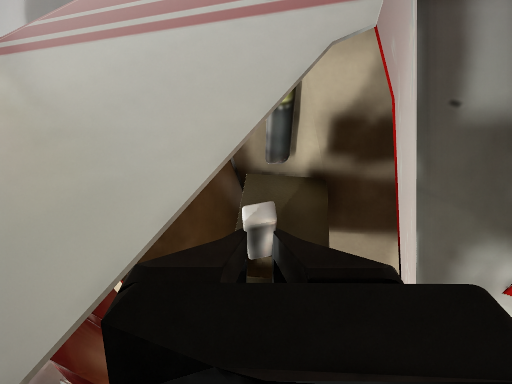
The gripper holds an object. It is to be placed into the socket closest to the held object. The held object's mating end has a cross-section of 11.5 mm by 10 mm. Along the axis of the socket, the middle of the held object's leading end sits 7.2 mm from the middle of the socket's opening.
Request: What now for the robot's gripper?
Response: Tilt the object's back end 6.7 degrees to the far side, pivoting on its leading end. Roll it 12.2 degrees clockwise, as seen from its back end. Shift the object 3.3 mm to the near side. Then slide it straight in.
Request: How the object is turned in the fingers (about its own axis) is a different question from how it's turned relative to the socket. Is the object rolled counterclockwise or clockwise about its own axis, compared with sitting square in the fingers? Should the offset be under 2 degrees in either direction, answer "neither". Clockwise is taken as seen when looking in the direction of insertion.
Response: Counterclockwise
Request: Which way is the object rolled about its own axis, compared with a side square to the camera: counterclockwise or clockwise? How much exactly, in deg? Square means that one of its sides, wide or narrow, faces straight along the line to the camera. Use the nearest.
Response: Counterclockwise, 5.7 degrees
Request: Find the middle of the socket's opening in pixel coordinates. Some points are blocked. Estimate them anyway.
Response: (258, 266)
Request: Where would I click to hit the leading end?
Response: (258, 249)
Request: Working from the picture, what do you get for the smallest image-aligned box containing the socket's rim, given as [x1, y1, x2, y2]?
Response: [242, 254, 273, 278]
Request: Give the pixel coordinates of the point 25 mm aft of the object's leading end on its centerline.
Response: (258, 215)
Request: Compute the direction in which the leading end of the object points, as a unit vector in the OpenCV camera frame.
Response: [0.01, 0.62, 0.78]
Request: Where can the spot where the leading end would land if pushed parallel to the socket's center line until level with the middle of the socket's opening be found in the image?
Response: (258, 259)
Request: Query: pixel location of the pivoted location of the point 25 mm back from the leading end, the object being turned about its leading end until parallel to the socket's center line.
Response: (257, 209)
